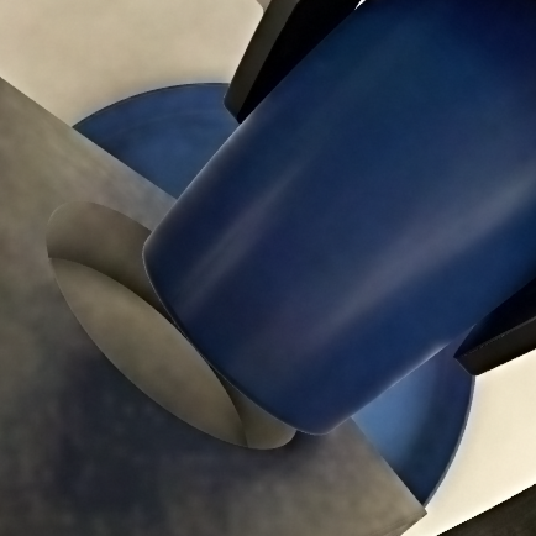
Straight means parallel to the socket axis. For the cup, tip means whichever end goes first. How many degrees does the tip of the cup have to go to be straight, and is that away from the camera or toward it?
5°, away from the camera

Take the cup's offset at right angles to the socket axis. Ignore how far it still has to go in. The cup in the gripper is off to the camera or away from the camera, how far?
Away from the camera, 7.5 mm.

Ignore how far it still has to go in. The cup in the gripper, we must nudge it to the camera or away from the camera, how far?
To the camera, 7.5 mm.

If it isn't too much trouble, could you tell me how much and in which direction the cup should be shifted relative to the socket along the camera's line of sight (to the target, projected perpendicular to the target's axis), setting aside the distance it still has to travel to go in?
7.5 mm toward the camera

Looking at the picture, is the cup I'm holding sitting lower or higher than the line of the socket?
lower

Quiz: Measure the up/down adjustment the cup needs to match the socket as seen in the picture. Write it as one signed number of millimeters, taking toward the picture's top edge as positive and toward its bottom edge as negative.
+11.7 mm

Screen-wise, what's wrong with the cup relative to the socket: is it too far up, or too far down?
It's too far down on the screen.
